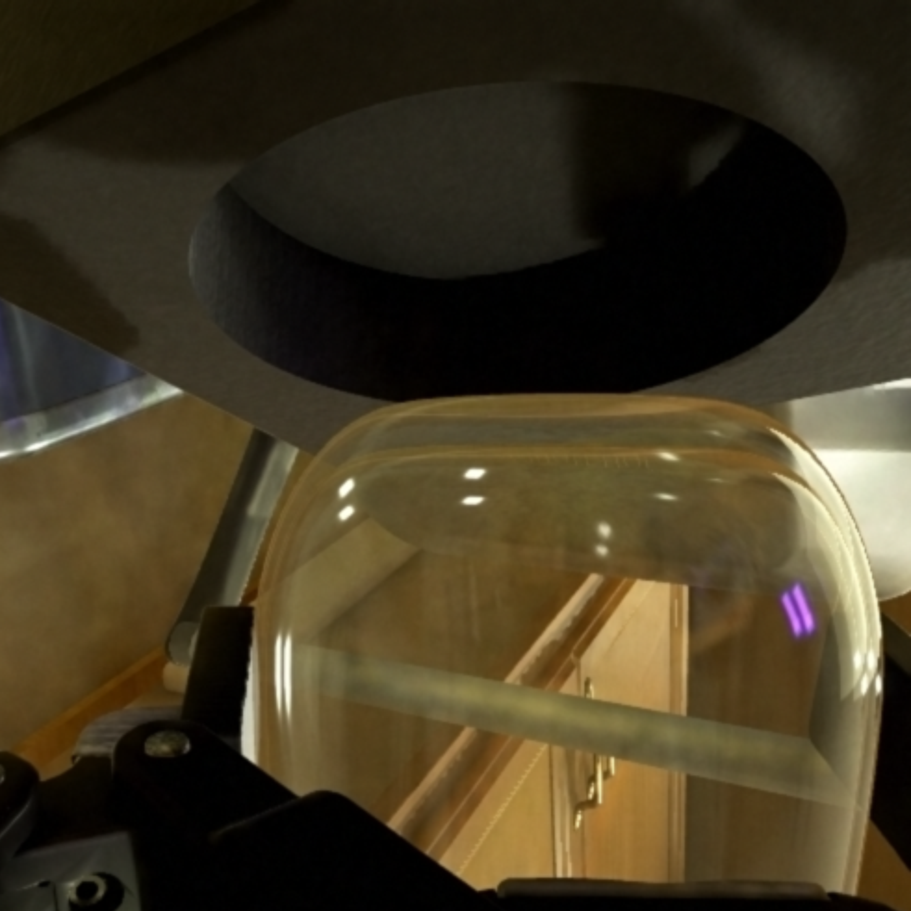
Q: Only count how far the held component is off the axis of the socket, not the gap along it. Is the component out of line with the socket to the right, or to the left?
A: right
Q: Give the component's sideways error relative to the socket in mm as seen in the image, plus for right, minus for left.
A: +7.3 mm
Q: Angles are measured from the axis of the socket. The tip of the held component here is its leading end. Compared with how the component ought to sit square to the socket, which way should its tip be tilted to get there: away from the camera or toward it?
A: Away from the camera
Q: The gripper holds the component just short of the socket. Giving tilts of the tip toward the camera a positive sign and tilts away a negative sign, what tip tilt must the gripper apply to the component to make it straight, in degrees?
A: -18°
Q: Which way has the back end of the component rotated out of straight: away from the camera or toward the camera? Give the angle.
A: Away from the camera, 18°
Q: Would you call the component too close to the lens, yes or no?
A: No
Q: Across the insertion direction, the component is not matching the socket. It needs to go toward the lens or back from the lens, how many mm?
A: Toward the lens, 6.4 mm.
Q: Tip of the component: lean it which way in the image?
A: Left
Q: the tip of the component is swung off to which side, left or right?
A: right
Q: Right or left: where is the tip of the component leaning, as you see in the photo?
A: right
